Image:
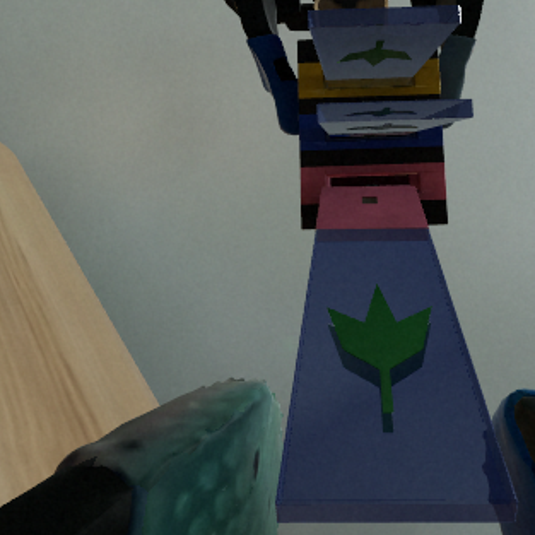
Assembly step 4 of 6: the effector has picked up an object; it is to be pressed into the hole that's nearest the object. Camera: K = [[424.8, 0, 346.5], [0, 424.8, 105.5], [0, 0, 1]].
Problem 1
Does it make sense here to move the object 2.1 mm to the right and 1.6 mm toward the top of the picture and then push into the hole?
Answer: No. Swing the object's back end 21° toward the top of the picture, pivoting on its leading end. Then make that move, and push it straight in.

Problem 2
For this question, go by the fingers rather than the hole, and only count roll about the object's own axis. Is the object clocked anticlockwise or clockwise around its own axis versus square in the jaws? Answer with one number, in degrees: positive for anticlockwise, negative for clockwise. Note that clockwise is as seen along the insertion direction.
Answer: 0
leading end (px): (368,191)
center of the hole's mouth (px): (373,182)
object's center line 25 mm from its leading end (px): (372,242)
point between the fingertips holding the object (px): (382,388)
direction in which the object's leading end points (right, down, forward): [0.01, -0.26, 0.97]
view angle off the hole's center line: 6°
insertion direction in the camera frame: [0.00, 0.10, 0.99]

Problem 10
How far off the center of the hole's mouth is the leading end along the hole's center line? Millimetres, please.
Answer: Unclear when looking along the axis: about 5 to 19 mm. A side view would help.
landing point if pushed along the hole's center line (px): (366,188)
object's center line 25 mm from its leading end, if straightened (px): (373,202)
